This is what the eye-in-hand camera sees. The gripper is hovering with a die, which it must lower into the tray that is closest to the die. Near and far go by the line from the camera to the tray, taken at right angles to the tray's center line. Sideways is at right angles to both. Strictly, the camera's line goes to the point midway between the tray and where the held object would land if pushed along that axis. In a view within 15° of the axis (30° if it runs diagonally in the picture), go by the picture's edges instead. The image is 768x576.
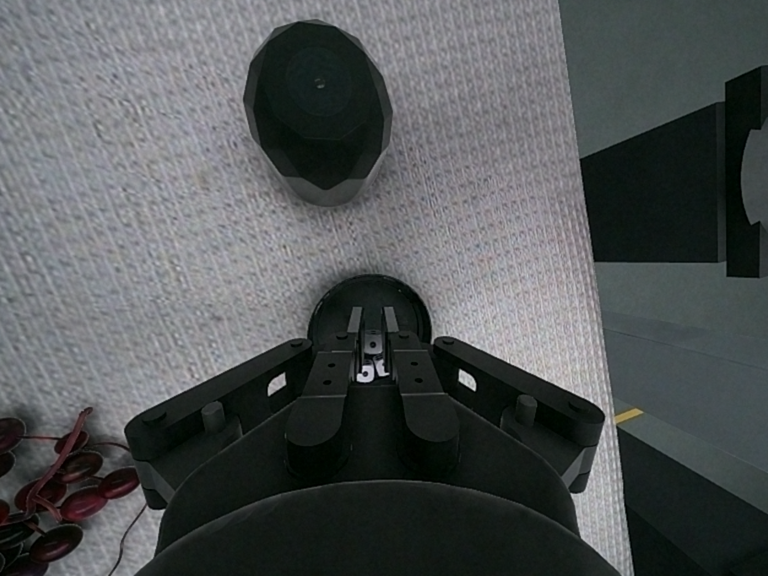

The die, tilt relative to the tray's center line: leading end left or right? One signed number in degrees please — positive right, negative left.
9.1

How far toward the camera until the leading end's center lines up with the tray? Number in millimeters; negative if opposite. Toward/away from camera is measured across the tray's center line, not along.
0.6

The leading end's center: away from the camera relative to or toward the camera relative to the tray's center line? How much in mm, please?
Away, 0.6 mm

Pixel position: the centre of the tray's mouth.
(372, 336)

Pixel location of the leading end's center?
(373, 338)

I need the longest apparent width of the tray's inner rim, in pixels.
124 px

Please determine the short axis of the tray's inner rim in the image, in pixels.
117 px

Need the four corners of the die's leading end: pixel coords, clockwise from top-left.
(364, 329), (382, 329), (381, 347), (363, 346)

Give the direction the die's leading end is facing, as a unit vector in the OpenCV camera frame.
[-0.03, -0.15, 0.99]

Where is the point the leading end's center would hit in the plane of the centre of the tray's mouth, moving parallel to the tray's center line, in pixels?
(372, 337)

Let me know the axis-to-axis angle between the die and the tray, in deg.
9.1°
